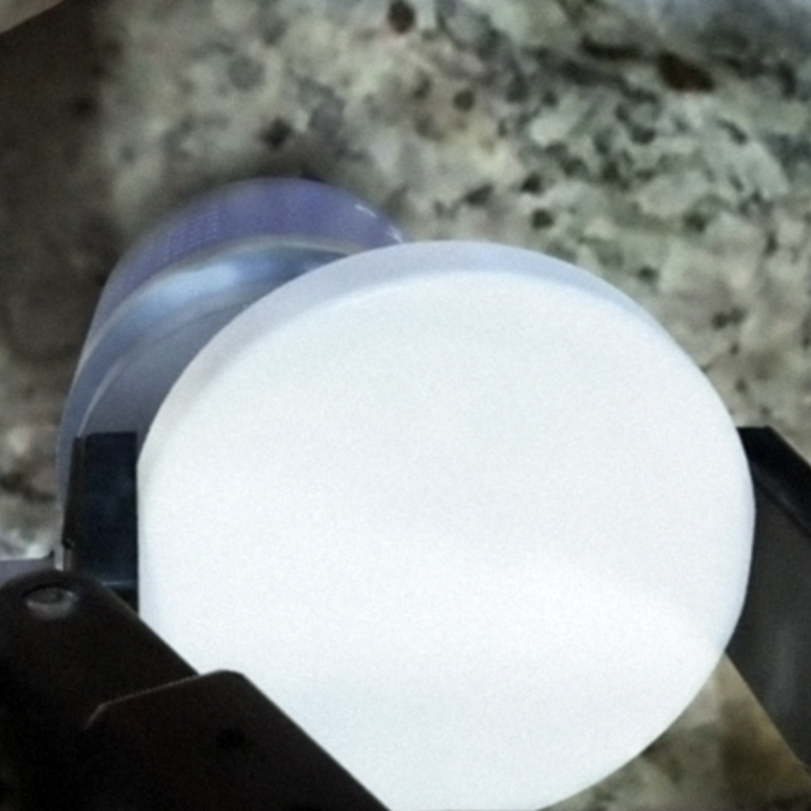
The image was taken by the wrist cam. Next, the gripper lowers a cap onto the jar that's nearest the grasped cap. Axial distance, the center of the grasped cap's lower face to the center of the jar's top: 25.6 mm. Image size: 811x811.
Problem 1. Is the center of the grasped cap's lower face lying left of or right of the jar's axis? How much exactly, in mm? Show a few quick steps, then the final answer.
Leading end at (422, 530), jar at (286, 516)
Gap along the axis ≈ 25.6 mm
Pushed straight on, it lands at (393, 452)
Its miss has a component of 119.6 px right
Scale that way ≈ 7.81 px/mm
Offset = 119.6 / 7.81 = 15.3 mm
Answer: 15.3 mm right

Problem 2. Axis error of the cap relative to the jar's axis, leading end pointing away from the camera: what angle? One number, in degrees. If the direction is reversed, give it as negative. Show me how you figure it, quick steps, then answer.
Leading end at (422, 530)
10 mm back along its center line: (438, 570)
If it were straight, that would be at (436, 567)
The difference has a component of 4.0 px away from the camera
At about 8.67 px/mm, that's 4.0 / 8.67 = 0.5 mm
Its tail end leans asin(0.5 / 10) = 3° that way, so its leading end points towards the camera
Answer: -3

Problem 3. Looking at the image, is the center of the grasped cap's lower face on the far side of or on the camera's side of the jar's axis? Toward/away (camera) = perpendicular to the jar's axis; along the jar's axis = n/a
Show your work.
Leading end at (422, 530), jar at (286, 516)
Gap along the axis ≈ 25.6 mm
Pushed straight on, it lands at (393, 452)
Its miss has a component of 37.0 px towards the camera
Scale that way ≈ 7.2 px/mm
Offset = 37.0 / 7.2 = 5.1 mm
Answer: Camera's side

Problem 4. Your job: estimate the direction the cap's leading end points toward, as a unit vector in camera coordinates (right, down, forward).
[0.02, -0.38, 0.93]

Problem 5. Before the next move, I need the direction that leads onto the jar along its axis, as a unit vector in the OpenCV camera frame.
[0.05, -0.34, 0.94]
